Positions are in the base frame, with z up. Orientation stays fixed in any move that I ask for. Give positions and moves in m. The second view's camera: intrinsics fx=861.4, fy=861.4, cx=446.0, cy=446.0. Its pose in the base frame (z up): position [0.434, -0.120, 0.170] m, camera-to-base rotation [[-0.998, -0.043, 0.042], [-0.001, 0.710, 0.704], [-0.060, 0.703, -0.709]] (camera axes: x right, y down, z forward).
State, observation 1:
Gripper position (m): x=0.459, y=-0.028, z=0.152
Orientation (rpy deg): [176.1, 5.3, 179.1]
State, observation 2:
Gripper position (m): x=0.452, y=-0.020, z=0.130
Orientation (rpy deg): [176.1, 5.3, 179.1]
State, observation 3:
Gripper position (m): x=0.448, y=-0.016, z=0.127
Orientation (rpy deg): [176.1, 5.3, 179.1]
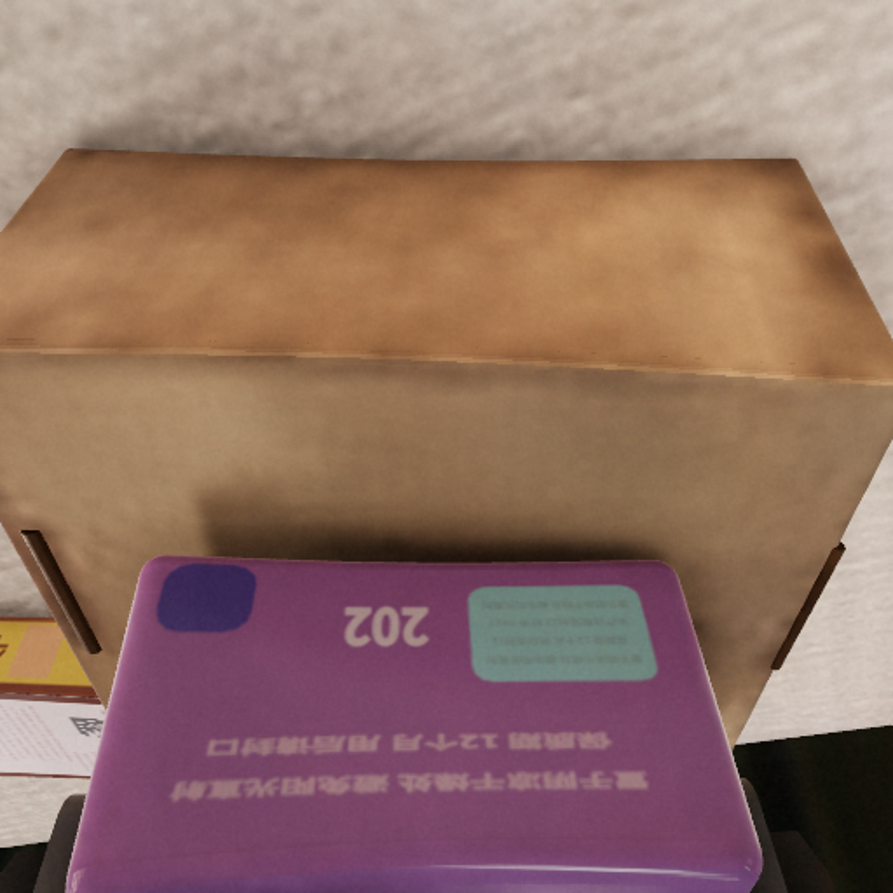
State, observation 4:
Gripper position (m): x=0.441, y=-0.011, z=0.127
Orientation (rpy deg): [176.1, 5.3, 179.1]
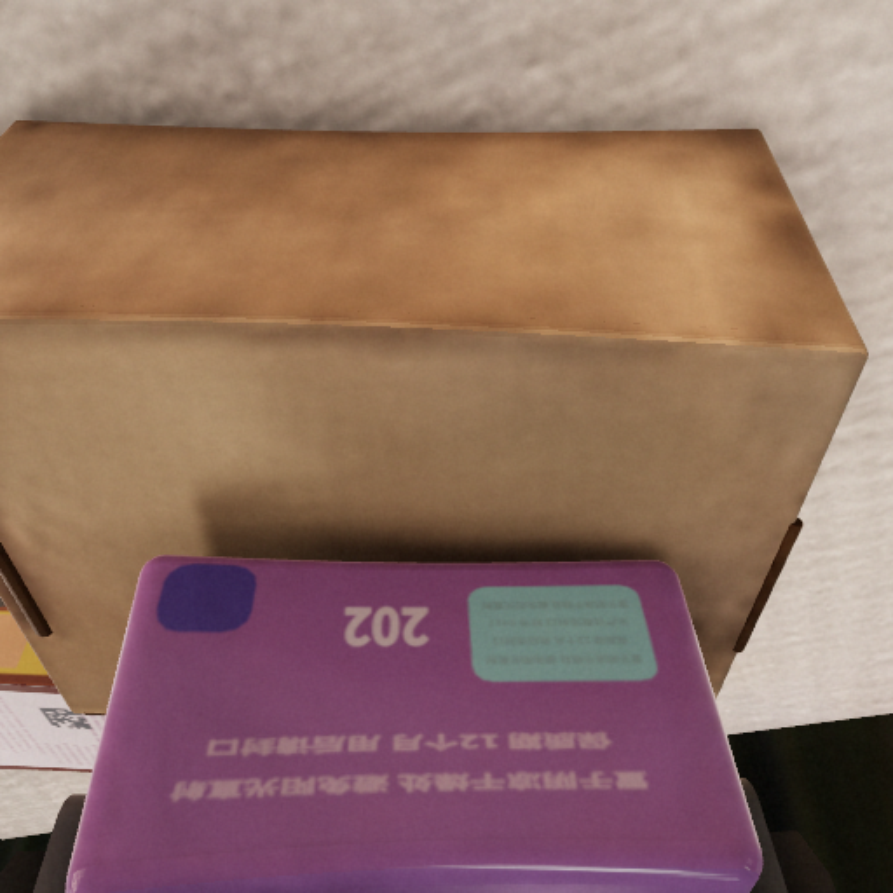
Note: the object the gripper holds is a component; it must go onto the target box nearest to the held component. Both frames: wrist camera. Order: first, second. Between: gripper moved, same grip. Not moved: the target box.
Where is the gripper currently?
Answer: x=0.441, y=-0.011, z=0.127
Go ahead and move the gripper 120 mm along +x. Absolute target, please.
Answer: x=0.561, y=-0.011, z=0.127
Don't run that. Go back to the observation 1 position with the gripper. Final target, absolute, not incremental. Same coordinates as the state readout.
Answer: x=0.459, y=-0.028, z=0.152
